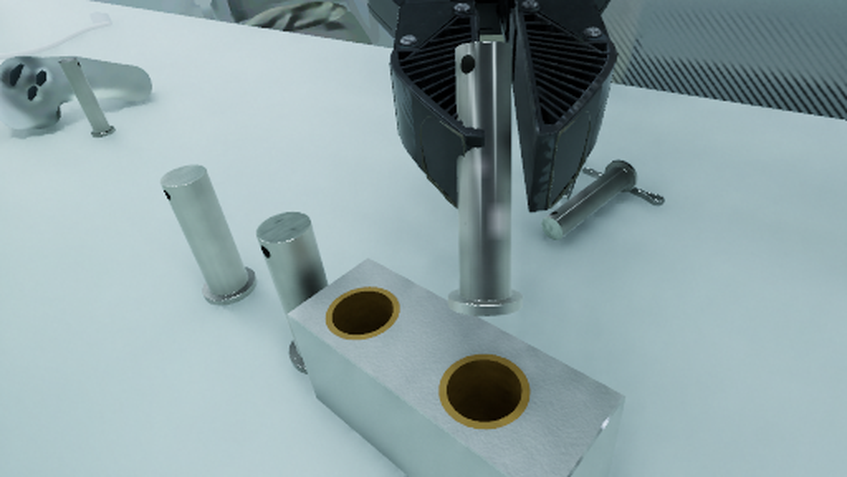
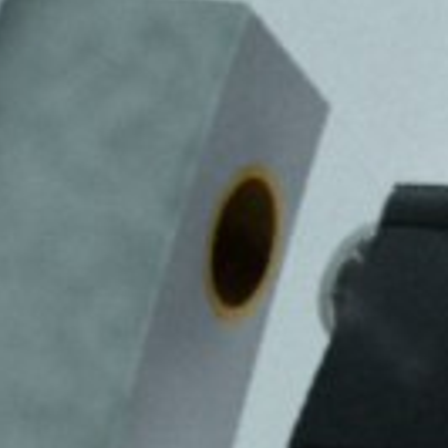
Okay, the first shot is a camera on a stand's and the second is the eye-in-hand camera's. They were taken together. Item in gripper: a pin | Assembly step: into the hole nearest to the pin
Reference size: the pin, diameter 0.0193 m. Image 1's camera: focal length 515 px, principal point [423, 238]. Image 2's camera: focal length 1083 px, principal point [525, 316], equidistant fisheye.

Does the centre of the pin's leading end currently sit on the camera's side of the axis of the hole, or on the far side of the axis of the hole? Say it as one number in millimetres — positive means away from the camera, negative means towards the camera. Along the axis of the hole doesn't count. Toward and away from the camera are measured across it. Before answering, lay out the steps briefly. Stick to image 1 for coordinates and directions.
Image 1: leading end at [485, 305], hole at [483, 389]
Image 2: leading end at [371, 284], hole at [244, 242]
Let g be the gap along the axis, d the offset away from image 1's camera, and s the offset to the right in image 1
s ≈ 1.3 mm
In image 1 it looks 20.6 mm out along the axis: 0.61 g + 0.8 d - 0.01 s = 20.6
In image 2 it looks 18.5 mm out along the axis: 0.89 g - 0.4 d - 0.21 s = 18.5
Solving: g = 24.3 mm, d = 7.2 mm
Answer: +7.2

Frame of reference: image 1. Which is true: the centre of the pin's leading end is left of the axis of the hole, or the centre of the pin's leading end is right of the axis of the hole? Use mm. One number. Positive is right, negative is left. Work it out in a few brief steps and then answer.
Leading end at [485, 305], hole at [483, 389]
Gap along the axis ≈ 24.3 mm
Pushed straight in, it lands at [487, 367]
Its miss has a component of 4.7 px right
Scale that way ≈ 3.6 px/mm
Offset = 4.7 / 3.6 = 1.3 mm
Answer: +1.3

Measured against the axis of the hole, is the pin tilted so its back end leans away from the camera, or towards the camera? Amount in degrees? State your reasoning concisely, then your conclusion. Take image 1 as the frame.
If it were straight, the pin would be seen about 46° from end-on
It's seen about 74° from end-on
Its back end leans 74 - 46 = 28° away from the camera, so its leading end points towards the camera
Answer: 28° away

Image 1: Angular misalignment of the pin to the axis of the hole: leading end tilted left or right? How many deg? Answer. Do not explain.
2° left
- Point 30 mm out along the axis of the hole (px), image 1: [480, 309]
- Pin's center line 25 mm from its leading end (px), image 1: [484, 208]
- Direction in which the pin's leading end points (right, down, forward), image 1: [0.02, 0.99, 0.15]
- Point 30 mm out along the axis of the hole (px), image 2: [426, 279]
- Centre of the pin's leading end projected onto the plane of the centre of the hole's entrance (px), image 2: [220, 253]

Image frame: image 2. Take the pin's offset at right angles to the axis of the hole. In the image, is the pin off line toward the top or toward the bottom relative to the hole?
Toward the bottom
